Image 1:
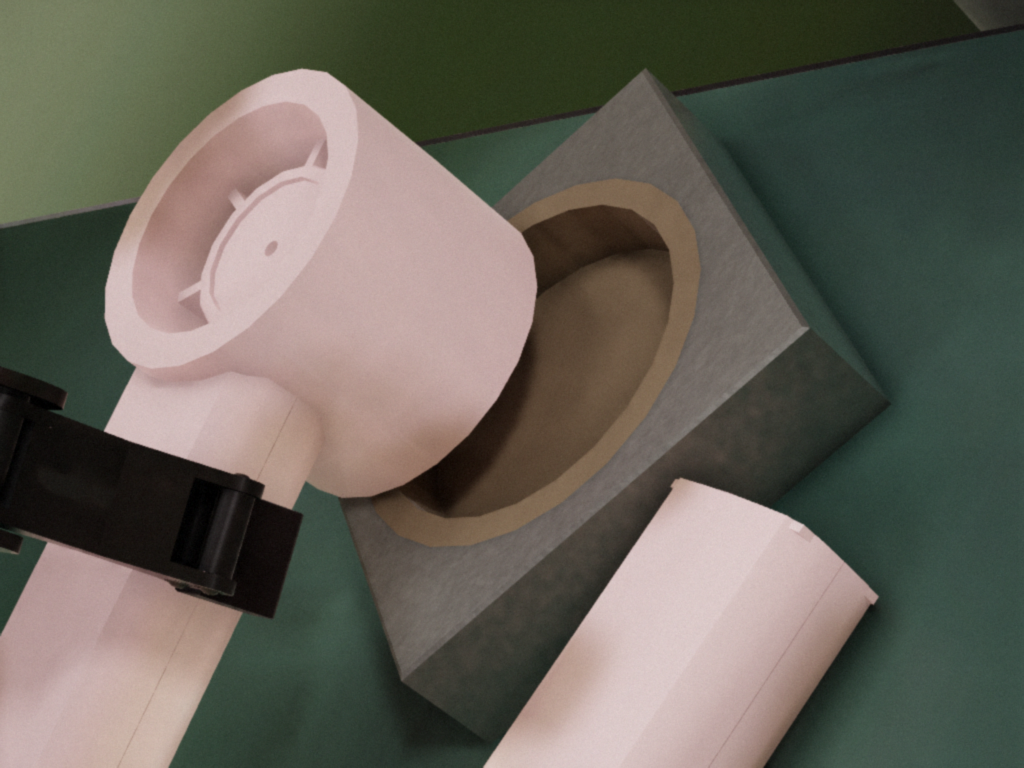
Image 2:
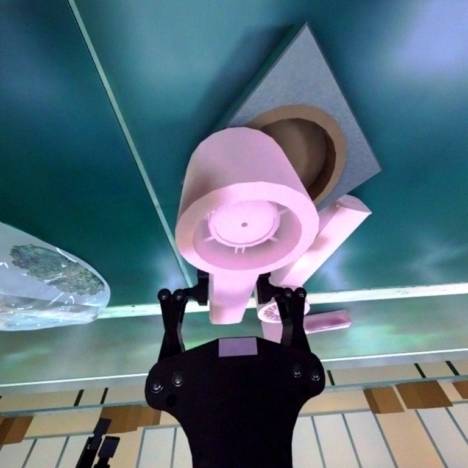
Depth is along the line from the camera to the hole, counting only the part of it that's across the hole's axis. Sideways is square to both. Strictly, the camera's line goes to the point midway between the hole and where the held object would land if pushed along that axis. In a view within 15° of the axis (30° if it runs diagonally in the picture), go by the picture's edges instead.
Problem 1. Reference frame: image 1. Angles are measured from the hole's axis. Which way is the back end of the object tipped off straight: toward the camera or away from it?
The back end is tipped toward the camera.
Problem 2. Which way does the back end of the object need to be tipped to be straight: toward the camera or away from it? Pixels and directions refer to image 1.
The back end needs to be tipped away from the camera.
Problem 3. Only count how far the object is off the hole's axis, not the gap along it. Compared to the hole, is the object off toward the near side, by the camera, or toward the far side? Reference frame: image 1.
Toward the far side, 24.8 mm.
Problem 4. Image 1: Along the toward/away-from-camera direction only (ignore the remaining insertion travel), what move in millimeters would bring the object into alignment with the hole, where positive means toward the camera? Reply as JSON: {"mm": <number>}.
{"mm": 24.8}
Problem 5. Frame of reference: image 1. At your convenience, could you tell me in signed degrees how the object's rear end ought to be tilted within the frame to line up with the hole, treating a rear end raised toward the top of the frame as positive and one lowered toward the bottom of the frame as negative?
+2°
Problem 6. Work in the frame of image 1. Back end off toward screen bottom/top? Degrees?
Toward screen bottom, 2°
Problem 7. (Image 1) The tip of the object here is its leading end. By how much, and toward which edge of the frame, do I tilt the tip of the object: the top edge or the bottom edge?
2° toward the bottom edge
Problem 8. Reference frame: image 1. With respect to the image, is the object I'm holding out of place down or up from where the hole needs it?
down
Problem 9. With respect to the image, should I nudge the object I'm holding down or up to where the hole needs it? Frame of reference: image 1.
up
